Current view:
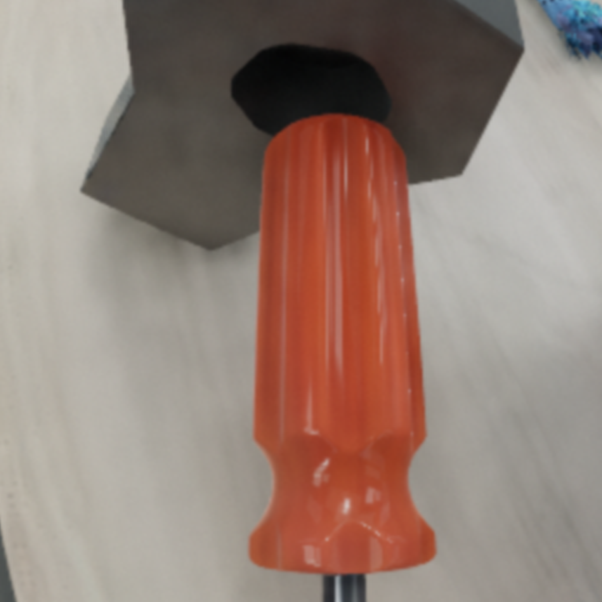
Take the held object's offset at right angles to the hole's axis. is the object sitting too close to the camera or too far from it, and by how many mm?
too far from the camera, 8.6 mm
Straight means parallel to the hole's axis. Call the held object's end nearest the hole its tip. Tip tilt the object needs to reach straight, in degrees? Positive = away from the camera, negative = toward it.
+4.0°
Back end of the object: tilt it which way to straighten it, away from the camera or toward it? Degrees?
Toward the camera, 4.0°
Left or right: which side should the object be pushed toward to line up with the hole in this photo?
left
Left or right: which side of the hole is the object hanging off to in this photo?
right
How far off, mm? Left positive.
-5.9 mm
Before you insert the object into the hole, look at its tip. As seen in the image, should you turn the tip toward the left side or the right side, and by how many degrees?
The right side, 5.0 degrees
